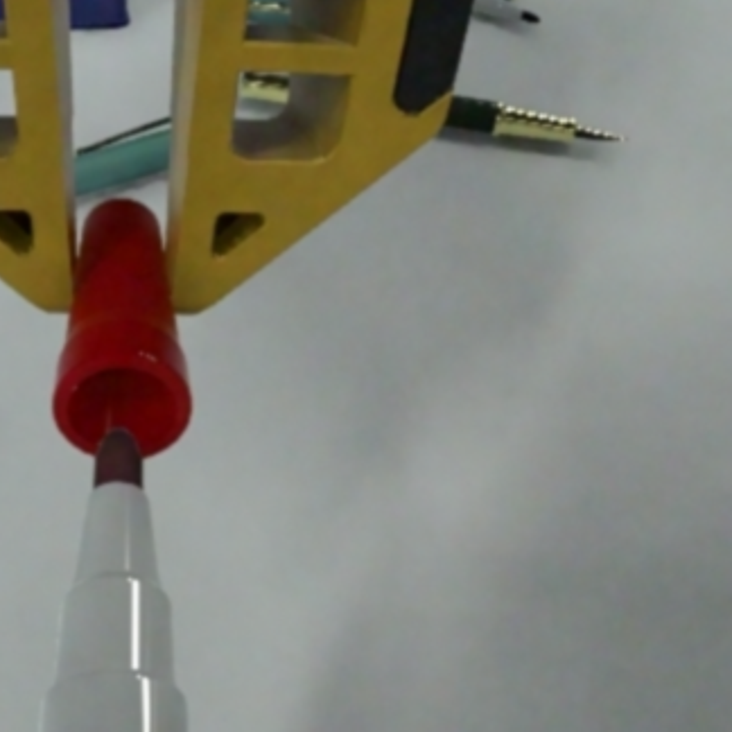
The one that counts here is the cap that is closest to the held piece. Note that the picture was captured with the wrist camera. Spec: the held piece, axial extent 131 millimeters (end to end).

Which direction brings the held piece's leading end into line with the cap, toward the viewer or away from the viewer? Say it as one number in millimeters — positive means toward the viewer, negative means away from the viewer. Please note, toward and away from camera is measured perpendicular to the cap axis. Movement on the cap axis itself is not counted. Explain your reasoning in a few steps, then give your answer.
Leading end at (118, 430), cap at (122, 411)
Gap along the axis ≈ 3.4 mm
Pushed straight in, it lands at (119, 407)
Its miss has a component of 4.2 px toward the viewer
Scale that way ≈ 7.77 px/mm
Offset = 4.2 / 7.77 = 0.5 mm
=> -0.5
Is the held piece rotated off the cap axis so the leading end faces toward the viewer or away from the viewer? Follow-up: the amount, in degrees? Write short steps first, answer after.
Leading end at (118, 430)
20 mm back along its center line: (116, 607)
If it were straight, that would be at (116, 593)
The difference has a component of 15.7 px away from the viewer
At about 7.62 px/mm, that's 15.7 / 7.62 = 2.1 mm
Its back end leans asin(2.1 / 20) = 6° that way, so its leading end points toward the viewer
=> toward, 6°
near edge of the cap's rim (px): (122, 369)
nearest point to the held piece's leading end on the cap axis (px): (122, 434)
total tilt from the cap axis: 6°
